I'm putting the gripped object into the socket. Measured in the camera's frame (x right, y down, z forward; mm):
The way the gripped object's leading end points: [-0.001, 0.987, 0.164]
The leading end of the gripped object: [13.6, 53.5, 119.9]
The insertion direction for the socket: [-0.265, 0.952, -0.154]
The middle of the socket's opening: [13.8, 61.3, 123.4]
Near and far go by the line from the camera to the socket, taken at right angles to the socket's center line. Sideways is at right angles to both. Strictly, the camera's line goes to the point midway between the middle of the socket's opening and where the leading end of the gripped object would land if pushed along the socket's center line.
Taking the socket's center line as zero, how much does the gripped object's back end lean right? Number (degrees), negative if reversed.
-11.0
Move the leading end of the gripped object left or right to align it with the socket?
Right
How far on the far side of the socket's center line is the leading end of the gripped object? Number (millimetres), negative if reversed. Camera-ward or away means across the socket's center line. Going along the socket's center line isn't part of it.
-5.0
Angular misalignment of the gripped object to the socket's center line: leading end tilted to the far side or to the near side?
Far side
